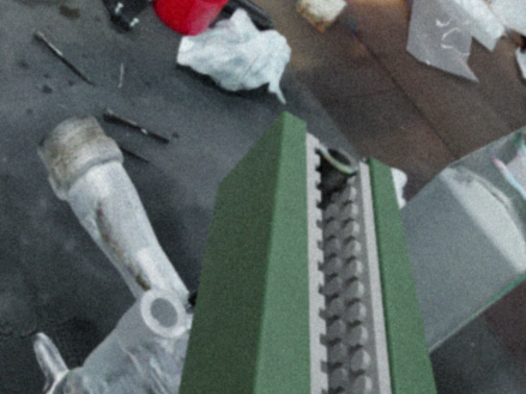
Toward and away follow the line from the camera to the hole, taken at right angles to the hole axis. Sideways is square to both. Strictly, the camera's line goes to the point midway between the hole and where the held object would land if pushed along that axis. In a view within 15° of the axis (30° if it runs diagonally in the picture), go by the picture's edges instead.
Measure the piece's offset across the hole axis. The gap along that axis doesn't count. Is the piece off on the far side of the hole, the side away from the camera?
No
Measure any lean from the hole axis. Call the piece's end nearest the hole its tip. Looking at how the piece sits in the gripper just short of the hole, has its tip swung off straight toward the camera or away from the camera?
Its tip has swung 2° toward the camera.
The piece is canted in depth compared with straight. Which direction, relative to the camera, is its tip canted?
Toward the camera
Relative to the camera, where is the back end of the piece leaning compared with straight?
Away from the camera
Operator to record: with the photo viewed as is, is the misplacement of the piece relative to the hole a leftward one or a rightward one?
Rightward
